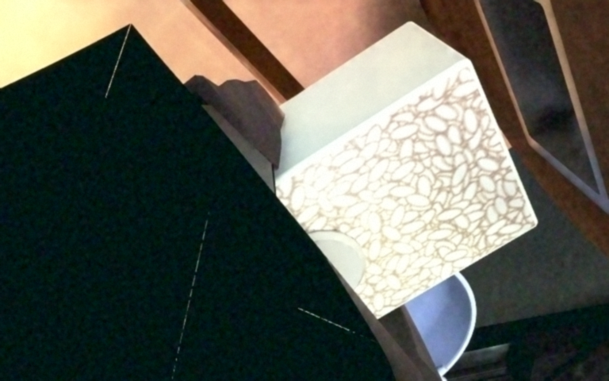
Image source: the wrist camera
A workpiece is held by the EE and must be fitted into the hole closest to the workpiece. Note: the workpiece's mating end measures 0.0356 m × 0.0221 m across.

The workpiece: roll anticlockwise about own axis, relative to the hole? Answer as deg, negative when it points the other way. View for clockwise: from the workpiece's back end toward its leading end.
-1
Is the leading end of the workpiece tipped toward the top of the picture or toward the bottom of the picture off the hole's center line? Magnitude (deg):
up, 2°
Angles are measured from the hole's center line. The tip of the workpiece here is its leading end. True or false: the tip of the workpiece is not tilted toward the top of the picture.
False
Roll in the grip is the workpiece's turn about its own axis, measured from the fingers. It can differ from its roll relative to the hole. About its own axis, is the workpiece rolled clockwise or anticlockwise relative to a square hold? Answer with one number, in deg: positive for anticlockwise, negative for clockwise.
-7
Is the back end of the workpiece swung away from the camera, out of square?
No
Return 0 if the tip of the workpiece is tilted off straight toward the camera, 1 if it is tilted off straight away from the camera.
1
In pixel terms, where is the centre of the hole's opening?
(534, 84)
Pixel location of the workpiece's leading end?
(476, 122)
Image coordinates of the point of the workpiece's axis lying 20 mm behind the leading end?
(375, 184)
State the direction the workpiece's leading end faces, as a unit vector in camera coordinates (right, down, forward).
[0.84, -0.53, -0.13]
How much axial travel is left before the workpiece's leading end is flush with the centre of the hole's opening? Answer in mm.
10.9 mm
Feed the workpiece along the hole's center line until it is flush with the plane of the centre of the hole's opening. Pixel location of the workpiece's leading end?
(535, 87)
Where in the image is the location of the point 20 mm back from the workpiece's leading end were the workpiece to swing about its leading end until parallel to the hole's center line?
(374, 181)
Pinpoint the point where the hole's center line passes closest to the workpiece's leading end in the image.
(475, 119)
